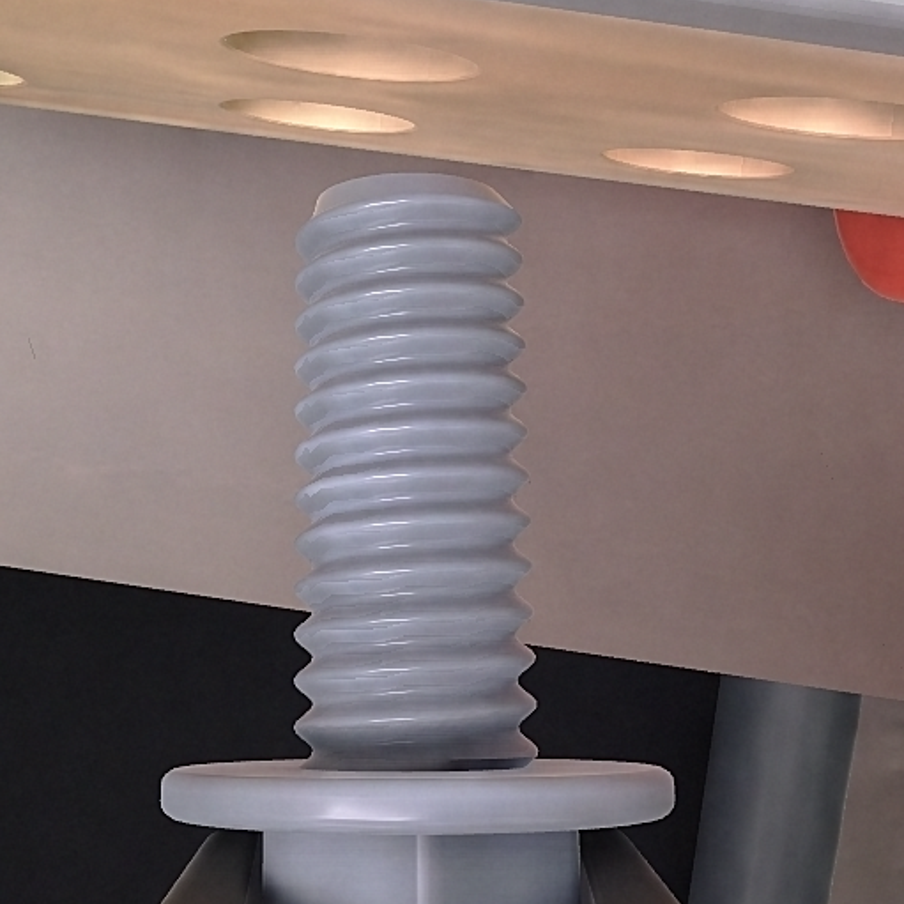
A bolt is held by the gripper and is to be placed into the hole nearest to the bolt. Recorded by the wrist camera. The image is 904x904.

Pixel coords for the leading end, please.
(414, 200)
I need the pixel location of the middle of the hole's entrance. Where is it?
(350, 56)
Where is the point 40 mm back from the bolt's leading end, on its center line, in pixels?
(423, 790)
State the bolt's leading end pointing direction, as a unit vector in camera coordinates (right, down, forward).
[-0.01, -0.98, 0.21]
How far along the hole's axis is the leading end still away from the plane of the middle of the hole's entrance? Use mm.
9.0 mm
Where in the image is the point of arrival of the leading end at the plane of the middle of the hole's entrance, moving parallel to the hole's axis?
(429, 73)
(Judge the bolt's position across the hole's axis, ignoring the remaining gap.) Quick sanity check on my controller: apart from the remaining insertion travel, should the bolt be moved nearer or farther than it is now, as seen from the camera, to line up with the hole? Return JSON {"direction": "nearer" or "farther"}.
{"direction": "nearer"}
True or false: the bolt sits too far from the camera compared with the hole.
True
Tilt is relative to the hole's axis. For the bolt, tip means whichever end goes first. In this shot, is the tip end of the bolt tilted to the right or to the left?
It's tilted to the left.
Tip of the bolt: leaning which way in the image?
Left
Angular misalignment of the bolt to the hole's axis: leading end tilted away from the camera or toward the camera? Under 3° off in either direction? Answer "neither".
Away
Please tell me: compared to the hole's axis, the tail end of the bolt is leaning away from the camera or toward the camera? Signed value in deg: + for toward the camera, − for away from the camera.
+13
